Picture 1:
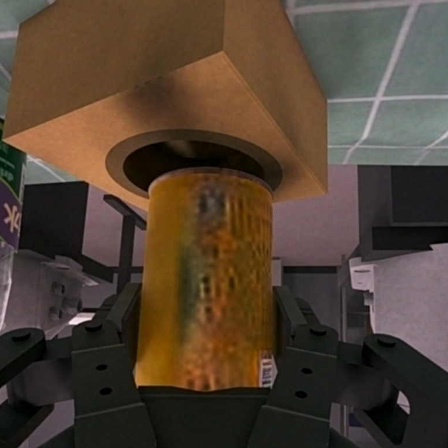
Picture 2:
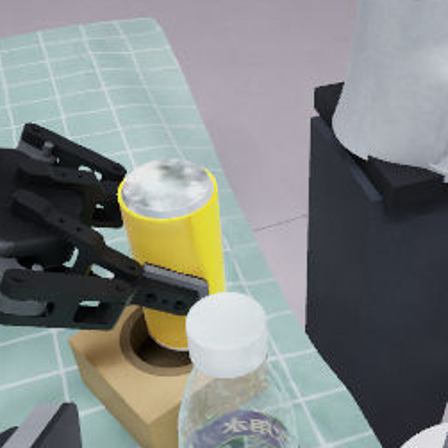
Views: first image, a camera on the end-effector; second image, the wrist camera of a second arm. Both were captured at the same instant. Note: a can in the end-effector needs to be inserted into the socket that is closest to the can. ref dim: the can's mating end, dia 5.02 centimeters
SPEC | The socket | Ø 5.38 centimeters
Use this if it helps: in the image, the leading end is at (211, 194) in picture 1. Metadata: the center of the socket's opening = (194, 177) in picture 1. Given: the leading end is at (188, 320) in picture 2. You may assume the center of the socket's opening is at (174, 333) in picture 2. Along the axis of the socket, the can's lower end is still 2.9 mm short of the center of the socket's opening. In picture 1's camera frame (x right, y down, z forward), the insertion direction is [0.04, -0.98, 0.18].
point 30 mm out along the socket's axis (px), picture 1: (190, 253)
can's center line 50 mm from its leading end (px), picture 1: (206, 318)
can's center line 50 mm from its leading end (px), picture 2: (178, 259)
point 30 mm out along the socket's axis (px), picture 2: (168, 298)
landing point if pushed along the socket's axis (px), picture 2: (188, 323)
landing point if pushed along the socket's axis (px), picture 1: (211, 188)
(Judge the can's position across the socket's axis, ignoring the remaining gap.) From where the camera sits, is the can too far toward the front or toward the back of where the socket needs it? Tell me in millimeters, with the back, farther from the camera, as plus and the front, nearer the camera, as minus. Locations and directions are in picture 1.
+9.0 mm
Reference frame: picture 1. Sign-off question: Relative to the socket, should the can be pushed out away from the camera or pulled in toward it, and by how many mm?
In toward the camera, 9.0 mm
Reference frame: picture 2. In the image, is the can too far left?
No
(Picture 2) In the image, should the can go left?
Yes
